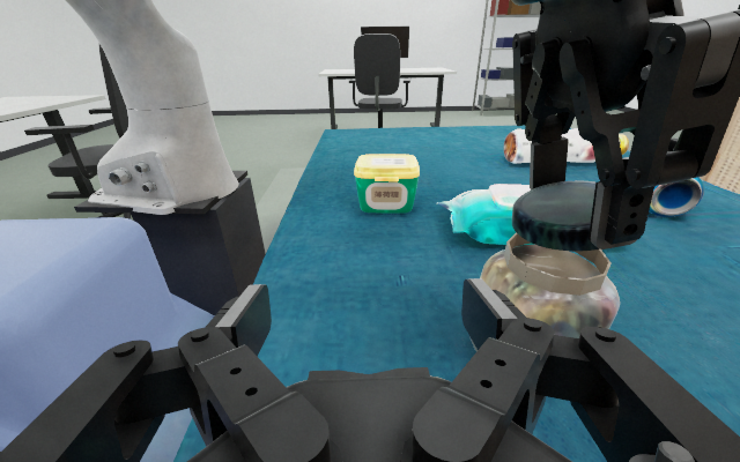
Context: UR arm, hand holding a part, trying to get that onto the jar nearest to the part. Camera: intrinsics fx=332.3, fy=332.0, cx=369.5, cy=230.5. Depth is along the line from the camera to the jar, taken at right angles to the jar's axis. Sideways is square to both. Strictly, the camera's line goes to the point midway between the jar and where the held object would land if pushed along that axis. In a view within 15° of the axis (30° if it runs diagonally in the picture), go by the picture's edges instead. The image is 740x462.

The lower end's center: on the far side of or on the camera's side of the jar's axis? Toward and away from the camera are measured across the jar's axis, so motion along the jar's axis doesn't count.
far side
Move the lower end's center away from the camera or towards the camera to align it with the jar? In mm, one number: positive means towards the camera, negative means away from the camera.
7.1
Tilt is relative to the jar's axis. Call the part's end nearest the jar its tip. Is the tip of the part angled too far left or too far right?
Too far right
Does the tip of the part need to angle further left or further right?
Further left
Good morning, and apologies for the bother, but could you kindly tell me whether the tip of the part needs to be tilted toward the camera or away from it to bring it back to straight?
Toward
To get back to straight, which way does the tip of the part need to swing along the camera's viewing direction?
Toward the camera
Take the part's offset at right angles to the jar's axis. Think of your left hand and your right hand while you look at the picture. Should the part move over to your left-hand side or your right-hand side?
It should move over to the left-hand side.
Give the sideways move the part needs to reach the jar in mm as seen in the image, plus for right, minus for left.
-1.5 mm
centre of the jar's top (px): (556, 251)
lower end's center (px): (568, 221)
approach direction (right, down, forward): [0.01, 0.87, 0.49]
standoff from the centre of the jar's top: 19.6 mm
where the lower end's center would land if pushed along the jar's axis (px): (560, 247)
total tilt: 11.0°
